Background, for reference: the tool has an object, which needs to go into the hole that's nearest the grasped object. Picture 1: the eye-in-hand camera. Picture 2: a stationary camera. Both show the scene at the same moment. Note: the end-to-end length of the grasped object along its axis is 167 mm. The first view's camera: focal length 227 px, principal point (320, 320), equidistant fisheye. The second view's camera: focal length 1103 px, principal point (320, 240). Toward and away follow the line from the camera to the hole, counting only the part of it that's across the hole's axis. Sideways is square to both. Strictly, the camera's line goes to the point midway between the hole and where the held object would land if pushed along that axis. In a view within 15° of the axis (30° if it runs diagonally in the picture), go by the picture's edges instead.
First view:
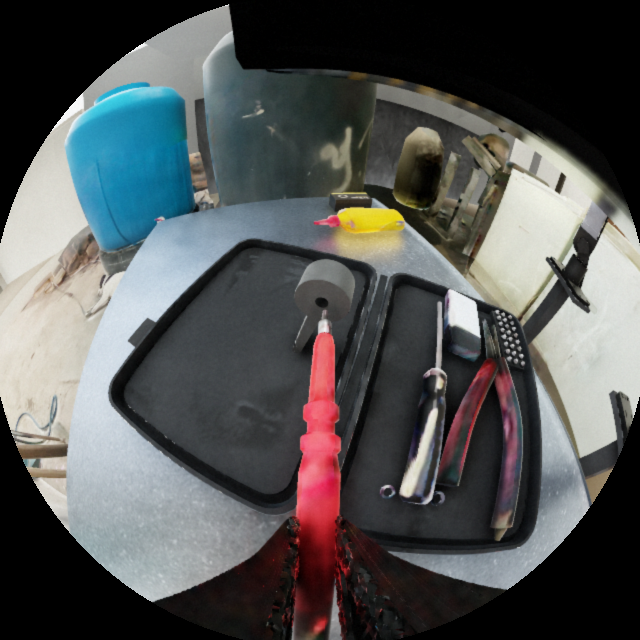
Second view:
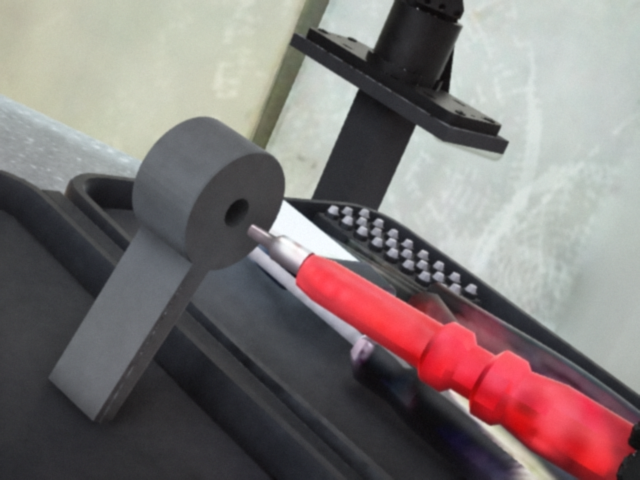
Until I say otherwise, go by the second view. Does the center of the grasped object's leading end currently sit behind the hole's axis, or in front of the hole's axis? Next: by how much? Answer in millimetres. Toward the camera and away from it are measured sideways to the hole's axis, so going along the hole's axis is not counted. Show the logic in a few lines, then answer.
The second view: leading end at (250, 229), hole at (236, 212)
The first view: leading end at (325, 311), hole at (321, 302)
Let g be the gap along the axis, d the offset away from the second view's camera, and s the offset downward in the second view
s ≈ 1.3 mm
In the second view it looks 5.1 mm out along the axis: 0.81 g + 0.59 d = 5.1
In the first view it looks 3.4 mm across the axis (right is positive): 0.98 d - 0.21 s = 3.4
Solving: g = 3.6 mm, d = 3.7 mm
Answer: 3.7 mm behind
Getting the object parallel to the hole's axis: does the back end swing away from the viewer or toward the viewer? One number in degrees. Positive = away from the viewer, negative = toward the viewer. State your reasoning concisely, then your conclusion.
Leading end at (250, 229)
50 mm back along its center line: (427, 336)
If it were straight, that would be at (407, 342)
The difference has a component of 17.3 px away from the viewer
At about 1.92 px/mm, that's 17.3 / 1.92 = 9.0 mm
Its back end leans asin(9.0 / 50) = 10° that way, so its leading end points toward the viewer
Answer: -10
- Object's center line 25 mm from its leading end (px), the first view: (324, 349)
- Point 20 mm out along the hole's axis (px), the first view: (312, 329)
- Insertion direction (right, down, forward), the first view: [0.23, -0.72, 0.65]
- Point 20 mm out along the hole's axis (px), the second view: (295, 254)
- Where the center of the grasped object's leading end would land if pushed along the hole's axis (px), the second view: (241, 222)
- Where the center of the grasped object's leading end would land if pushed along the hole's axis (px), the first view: (326, 307)
